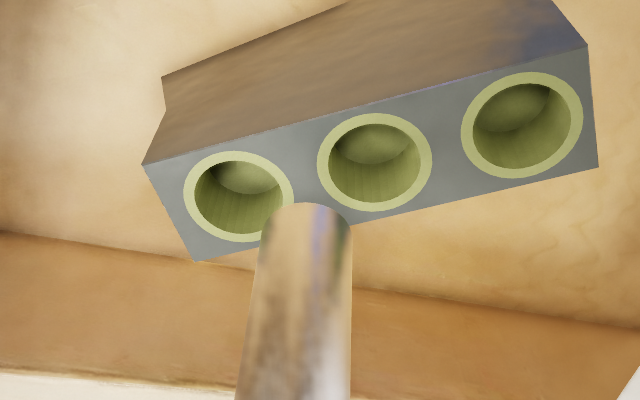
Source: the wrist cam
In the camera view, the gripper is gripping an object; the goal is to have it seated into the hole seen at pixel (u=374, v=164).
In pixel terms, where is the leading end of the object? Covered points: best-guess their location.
[307, 233]

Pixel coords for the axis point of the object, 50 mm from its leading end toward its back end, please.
[294, 384]

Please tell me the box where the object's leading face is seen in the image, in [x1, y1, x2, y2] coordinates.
[262, 199, 352, 264]

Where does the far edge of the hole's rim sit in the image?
[373, 202]

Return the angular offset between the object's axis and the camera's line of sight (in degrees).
44.1°

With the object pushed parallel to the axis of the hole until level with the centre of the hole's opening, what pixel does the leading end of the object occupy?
[311, 175]

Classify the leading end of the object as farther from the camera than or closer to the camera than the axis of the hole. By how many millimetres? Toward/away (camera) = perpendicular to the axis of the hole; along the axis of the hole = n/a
farther, 4 mm

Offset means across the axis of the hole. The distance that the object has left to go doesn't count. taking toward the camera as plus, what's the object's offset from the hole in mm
-4 mm

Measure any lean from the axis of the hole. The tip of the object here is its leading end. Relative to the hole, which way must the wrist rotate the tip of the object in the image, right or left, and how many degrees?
Left, 1.5 degrees

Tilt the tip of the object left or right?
Left

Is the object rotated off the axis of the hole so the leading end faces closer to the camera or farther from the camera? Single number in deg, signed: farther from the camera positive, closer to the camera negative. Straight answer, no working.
-6.3

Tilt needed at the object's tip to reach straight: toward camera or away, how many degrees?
Away, 6.3°

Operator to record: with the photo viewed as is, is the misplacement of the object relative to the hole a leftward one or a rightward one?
Leftward

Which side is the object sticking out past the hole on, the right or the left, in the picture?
left
